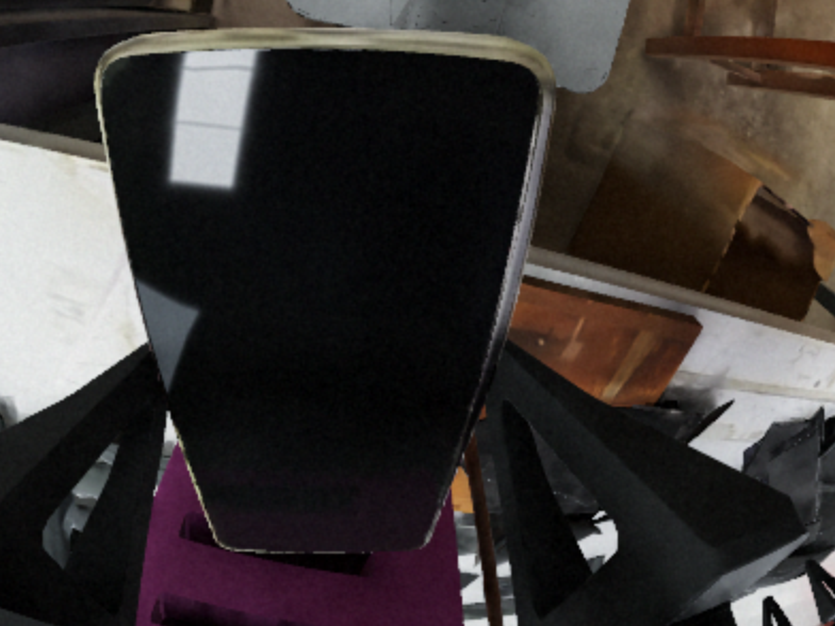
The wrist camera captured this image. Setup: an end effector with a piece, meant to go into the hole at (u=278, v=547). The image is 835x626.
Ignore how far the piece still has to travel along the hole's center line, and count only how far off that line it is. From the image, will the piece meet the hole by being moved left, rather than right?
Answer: Yes
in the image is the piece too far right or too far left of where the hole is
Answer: too far right
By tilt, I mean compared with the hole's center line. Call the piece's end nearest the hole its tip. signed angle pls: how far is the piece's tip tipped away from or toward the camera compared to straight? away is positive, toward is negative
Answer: +8°
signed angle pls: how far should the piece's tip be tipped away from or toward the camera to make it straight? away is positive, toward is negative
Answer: -8°
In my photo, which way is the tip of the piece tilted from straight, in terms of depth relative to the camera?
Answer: Away from the camera
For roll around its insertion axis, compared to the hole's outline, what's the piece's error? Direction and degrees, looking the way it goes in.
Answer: Counterclockwise 6°
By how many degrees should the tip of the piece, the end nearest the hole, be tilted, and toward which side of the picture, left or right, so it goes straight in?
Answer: 10° to the left
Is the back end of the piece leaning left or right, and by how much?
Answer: Left, 10°
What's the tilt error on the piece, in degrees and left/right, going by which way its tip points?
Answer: 10° right
